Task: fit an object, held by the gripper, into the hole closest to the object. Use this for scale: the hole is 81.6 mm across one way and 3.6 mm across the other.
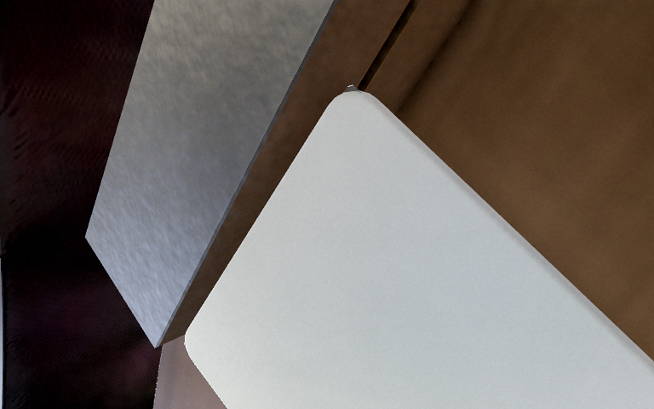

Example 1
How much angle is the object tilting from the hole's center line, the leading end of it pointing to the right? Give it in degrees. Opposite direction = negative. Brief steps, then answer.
Leading end at (248, 235)
30 mm back along its center line: (345, 349)
If it were straight, that would be at (339, 352)
The difference has a component of 5.3 px to the right
At about 5.33 px/mm, that's 5.3 / 5.33 = 1.0 mm
Its tail end leans asin(1.0 / 30) = 2° that way, so its leading end points to the left
Final answer: -2
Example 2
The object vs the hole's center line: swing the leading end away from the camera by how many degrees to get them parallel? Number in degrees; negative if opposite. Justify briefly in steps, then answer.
If it were straight, the object would be seen about 67° from end-on
It's seen about 70° from end-on
Its tail end leans 70 - 67 = 3° further from the camera, so its leading end points nearer to the camera
Final answer: 3
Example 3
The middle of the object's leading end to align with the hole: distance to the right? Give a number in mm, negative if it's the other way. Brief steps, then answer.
Leading end at (248, 235), hole at (341, 121)
Gap along the axis ≈ 8.6 mm
Pushed straight in, it lands at (226, 205)
Its miss has a component of 142.3 px to the left
Scale that way ≈ 4.62 px/mm
Offset = 142.3 / 4.62 = 30.8 mm
Final answer: 30.8
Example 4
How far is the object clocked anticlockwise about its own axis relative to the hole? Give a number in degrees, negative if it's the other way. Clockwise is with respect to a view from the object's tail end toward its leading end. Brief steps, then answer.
Across its leading end, its midline runs from (186, 333) to (340, 90)
Matched to the hole, that would run from (191, 330) to (334, 91)
So it's rolled about 3° clockwise
Final answer: -3
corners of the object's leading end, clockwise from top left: (335, 91), (345, 90), (191, 331), (181, 336)
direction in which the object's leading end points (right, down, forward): [-0.65, -0.70, 0.28]
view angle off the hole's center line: 64°
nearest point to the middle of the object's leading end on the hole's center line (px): (366, 147)
